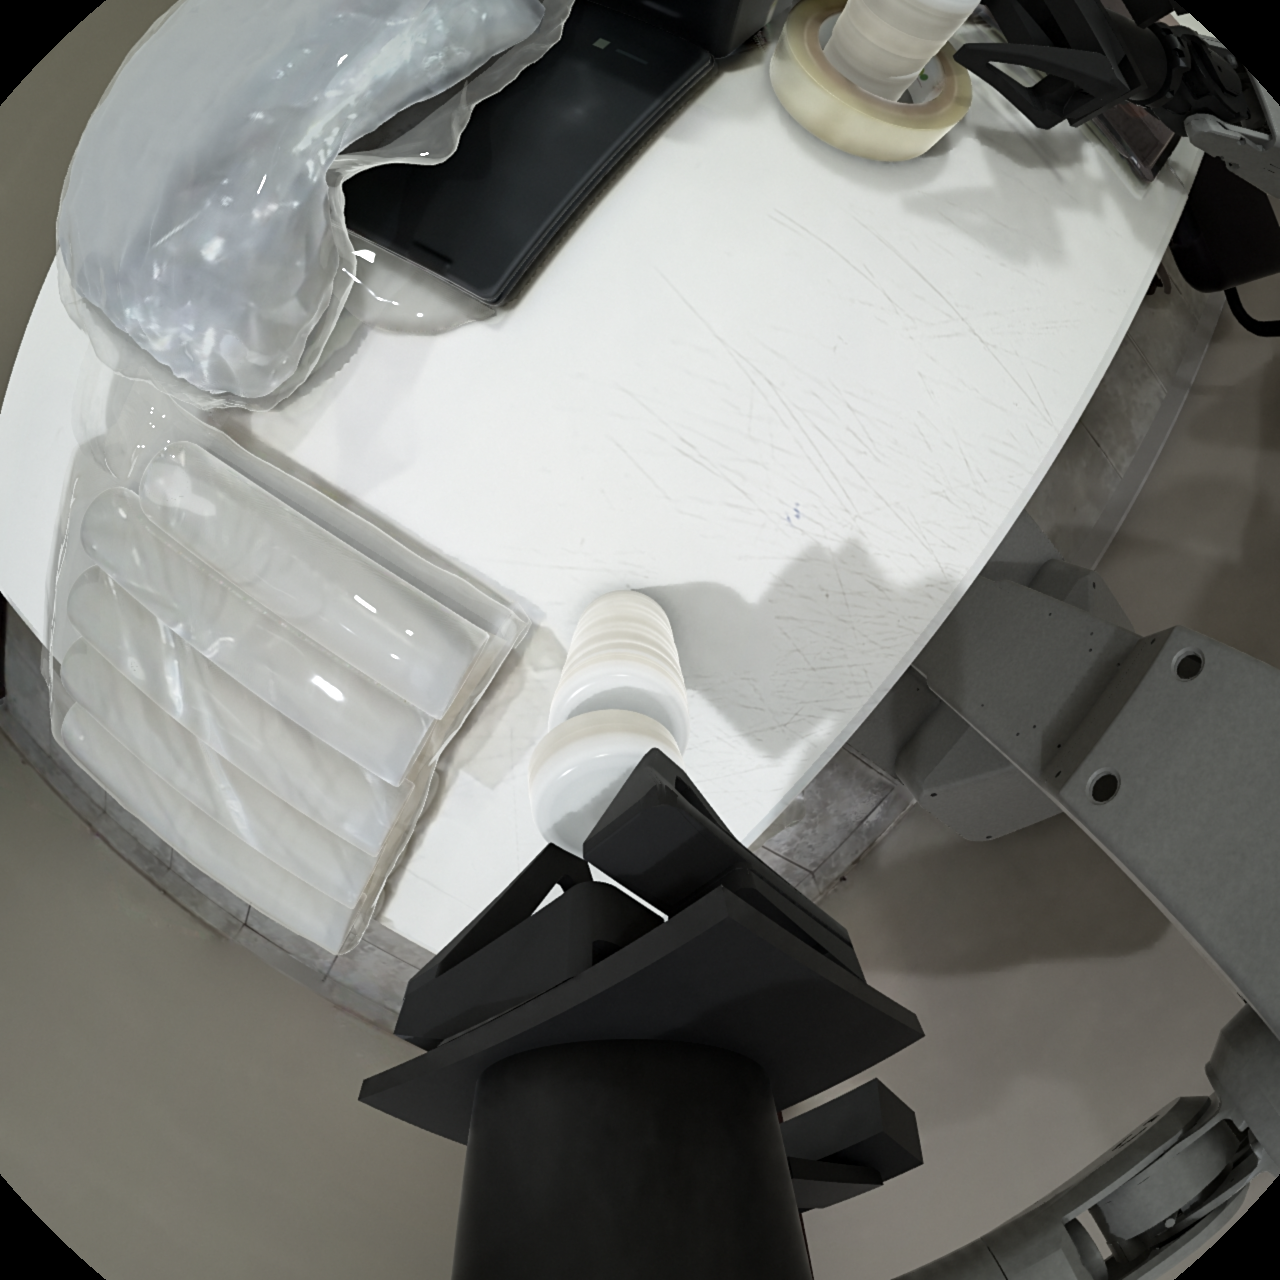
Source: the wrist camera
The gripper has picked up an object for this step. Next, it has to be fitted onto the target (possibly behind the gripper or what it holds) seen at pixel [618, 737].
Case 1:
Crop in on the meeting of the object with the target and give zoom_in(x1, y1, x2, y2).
zoom_in(500, 550, 800, 850)
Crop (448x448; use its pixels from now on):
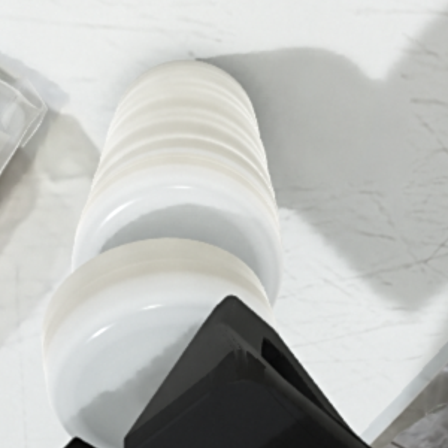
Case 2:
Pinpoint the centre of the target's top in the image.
[177, 279]
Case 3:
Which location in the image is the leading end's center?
[156, 331]
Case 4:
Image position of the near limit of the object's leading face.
[166, 237]
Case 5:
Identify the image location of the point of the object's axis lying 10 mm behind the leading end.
[163, 361]
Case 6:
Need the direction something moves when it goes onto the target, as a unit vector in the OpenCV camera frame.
[-0.01, -0.30, 0.95]
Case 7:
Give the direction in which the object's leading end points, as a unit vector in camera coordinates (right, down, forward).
[-0.19, -0.47, 0.86]
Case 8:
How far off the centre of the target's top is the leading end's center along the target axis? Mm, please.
12.8 mm
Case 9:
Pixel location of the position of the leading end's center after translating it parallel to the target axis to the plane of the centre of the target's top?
[158, 305]
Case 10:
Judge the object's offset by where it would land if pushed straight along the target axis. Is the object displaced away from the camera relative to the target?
Yes
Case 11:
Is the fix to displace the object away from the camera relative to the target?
No
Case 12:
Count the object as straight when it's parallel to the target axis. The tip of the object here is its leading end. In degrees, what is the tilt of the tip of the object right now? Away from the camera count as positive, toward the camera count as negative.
-10°
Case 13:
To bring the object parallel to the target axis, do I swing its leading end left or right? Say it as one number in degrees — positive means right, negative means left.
11
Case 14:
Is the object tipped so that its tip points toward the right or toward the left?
Its tip points toward the left.
